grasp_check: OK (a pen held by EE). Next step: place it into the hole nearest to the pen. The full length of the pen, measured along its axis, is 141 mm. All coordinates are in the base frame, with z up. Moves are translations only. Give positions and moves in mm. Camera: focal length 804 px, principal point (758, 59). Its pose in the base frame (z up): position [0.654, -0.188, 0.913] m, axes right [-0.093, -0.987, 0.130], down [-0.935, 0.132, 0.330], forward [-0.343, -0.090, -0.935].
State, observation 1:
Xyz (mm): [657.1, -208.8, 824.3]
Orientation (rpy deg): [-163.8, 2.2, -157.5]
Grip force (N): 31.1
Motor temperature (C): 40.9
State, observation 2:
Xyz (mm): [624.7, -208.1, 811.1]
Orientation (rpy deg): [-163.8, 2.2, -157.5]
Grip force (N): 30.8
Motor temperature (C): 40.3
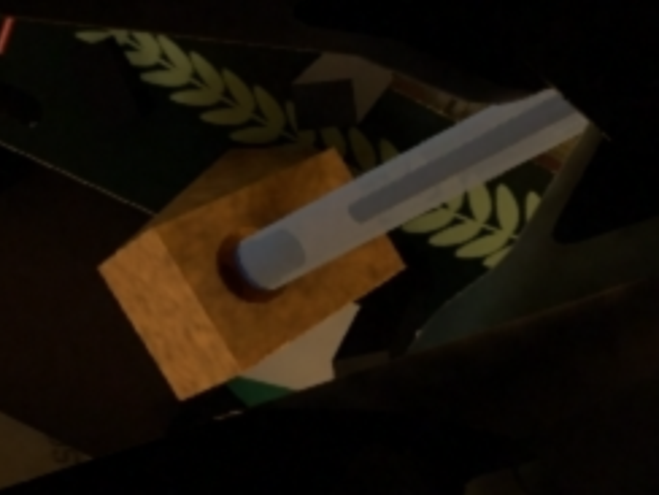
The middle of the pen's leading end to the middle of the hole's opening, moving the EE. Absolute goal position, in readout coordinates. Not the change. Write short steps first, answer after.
Now at [624.7, -208.1, 811.1]
Move by [-1.4, 1.3, -3.3]
x: 624.7 - 1.4 = 623.3
y: -208.1 + 1.3 = -206.8
z: 811.1 - 3.3 = 807.8
Answer: [623.3, -206.8, 807.8]
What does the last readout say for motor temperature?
40.3 C
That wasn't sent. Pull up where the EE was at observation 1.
[657.1, -208.8, 824.3]
